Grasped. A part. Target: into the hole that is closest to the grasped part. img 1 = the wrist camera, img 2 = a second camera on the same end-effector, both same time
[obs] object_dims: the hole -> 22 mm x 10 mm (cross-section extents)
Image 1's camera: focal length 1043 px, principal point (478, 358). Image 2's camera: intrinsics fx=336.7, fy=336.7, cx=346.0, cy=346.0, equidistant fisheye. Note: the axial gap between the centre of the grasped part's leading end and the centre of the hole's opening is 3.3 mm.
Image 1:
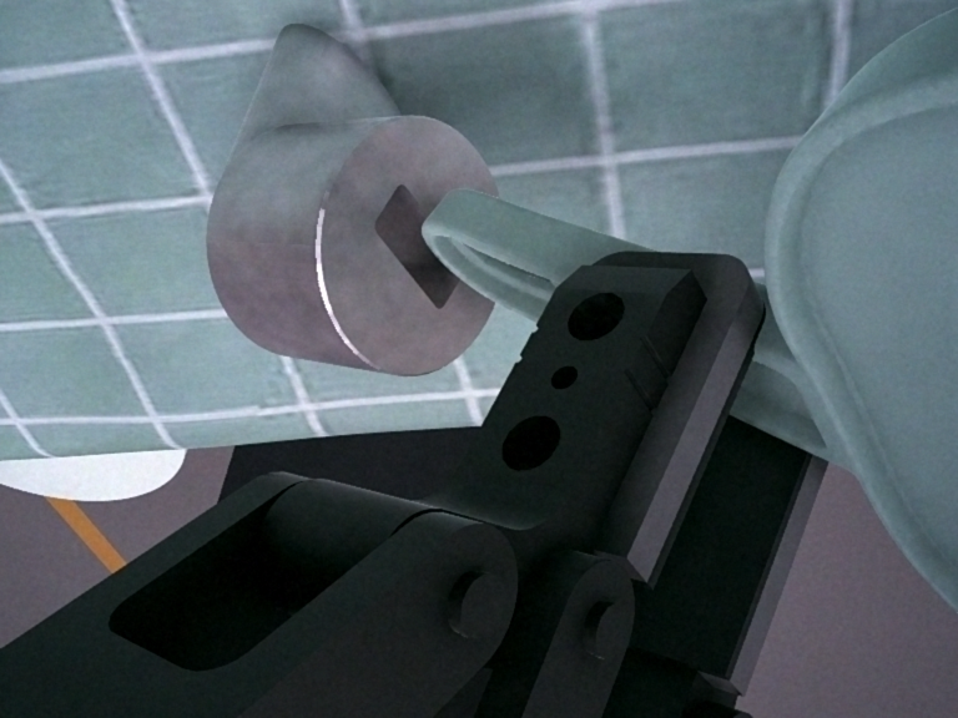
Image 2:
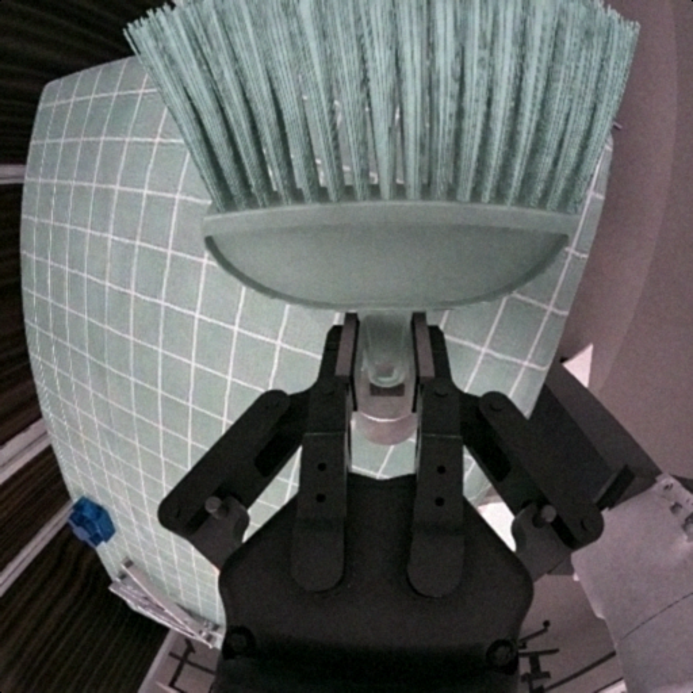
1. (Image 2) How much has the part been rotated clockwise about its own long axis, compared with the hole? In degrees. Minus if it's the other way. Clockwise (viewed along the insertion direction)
-1

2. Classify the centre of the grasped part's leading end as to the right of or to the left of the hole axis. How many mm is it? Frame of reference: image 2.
left, 0.3 mm

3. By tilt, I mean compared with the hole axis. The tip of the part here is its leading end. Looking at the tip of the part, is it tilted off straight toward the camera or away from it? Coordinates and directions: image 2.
Away

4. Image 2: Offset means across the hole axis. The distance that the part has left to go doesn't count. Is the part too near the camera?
No

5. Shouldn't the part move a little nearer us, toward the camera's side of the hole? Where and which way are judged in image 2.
Yes

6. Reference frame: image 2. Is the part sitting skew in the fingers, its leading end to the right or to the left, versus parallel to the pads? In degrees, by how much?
0°

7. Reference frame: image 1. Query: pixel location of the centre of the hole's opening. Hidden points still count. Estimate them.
(421, 248)

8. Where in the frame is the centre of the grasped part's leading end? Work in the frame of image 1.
(443, 231)

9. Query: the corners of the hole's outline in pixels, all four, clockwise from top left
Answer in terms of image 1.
(402, 180), (467, 268), (439, 312), (370, 225)

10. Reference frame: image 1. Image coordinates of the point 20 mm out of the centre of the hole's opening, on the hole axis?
(510, 252)

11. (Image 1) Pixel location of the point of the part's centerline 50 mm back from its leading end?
(658, 314)

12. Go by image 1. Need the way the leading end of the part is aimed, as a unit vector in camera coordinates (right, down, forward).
[-0.59, -0.31, 0.74]

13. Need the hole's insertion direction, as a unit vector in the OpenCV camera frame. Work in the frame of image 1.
[-0.73, -0.11, 0.67]

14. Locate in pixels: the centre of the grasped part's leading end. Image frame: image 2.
(386, 381)

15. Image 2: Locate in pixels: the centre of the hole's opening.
(386, 389)

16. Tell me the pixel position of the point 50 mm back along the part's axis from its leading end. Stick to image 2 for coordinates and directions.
(385, 339)

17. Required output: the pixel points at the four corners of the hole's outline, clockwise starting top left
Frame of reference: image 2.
(369, 382), (405, 383), (404, 396), (368, 395)

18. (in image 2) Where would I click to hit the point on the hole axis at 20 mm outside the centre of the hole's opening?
(386, 368)

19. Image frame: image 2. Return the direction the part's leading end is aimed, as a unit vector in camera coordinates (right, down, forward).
[0.11, 0.48, 0.87]

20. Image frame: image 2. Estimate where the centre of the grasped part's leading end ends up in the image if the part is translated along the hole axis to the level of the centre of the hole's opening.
(386, 384)

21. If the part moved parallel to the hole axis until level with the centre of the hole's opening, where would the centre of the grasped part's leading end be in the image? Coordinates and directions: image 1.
(430, 231)

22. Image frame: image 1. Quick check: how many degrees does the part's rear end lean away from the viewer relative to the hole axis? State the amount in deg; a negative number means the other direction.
-9
